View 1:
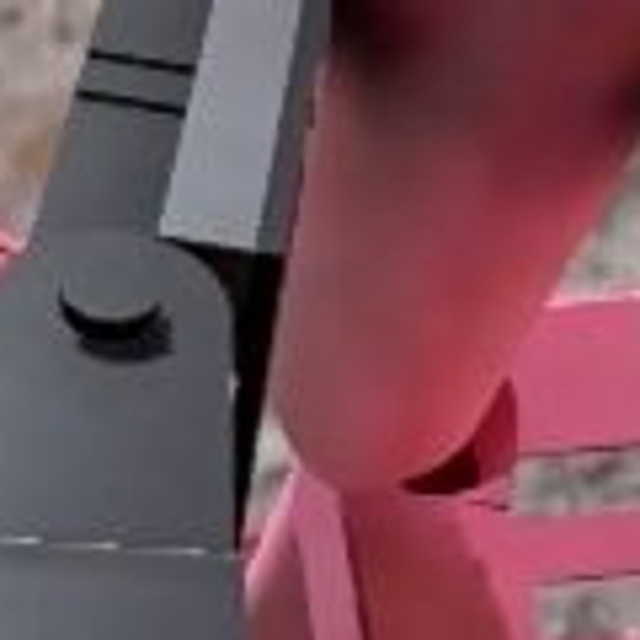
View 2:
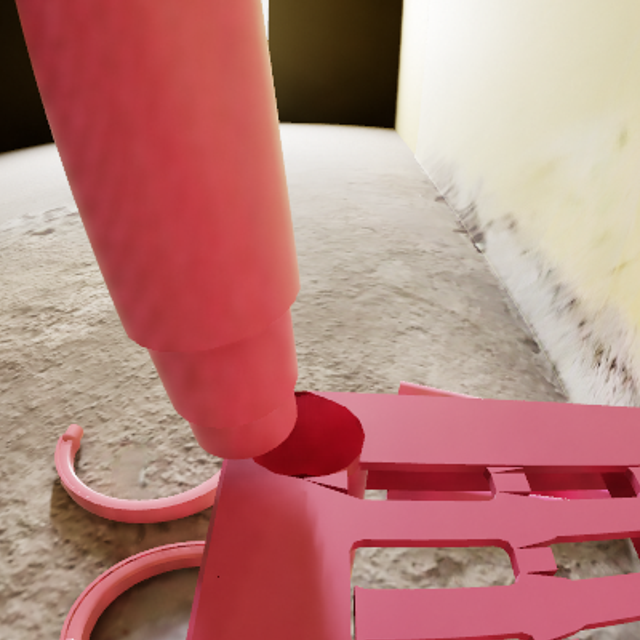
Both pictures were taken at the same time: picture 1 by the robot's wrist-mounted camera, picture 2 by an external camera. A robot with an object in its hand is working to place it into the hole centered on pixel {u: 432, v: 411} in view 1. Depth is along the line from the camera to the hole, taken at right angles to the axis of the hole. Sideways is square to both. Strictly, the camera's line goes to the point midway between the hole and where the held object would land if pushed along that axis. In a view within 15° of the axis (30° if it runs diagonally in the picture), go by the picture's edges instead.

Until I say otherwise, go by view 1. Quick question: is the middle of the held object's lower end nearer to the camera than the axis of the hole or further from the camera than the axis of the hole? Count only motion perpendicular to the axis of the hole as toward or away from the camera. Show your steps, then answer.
View 1: lower end at (360, 417), hole at (432, 411)
View 2: lower end at (244, 417), hole at (303, 433)
Let g be the gap along the axis, d the offset away from view 1's camera, and s the offset to the right in view 1
s ≈ -7.3 mm
In view 1 it looks -4.8 mm out along the axis: 0.41 g + 0.91 d + 0.03 s = -4.8
In view 2 it looks 2.5 mm out along the axis: 0.74 g + 0.53 d - 0.41 s = 2.5
Solving: g = 4.3 mm, d = -7.0 mm
So: nearer
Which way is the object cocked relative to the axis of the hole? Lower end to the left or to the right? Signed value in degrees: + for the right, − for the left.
+1
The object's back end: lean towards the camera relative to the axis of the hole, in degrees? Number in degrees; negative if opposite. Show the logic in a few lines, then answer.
Lower end at (360, 417)
50 mm back along its center line: (399, 306)
If it were straight, that would be at (449, 237)
The difference has a component of 80.0 px nearer to the camera
At about 9.12 px/mm, that's 80.0 / 9.12 = 8.8 mm
Its back end leans asin(8.8 / 50) = 10° that way, so its lower end points further from the camera
So: +10
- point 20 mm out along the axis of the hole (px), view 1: (468, 348)
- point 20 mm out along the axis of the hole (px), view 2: (305, 334)
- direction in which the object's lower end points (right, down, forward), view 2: [0.10, 0.68, 0.73]
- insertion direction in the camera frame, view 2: [-0.02, 0.77, 0.64]
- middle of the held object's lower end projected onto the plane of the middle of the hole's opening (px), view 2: (245, 436)
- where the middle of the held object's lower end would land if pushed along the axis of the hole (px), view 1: (353, 430)
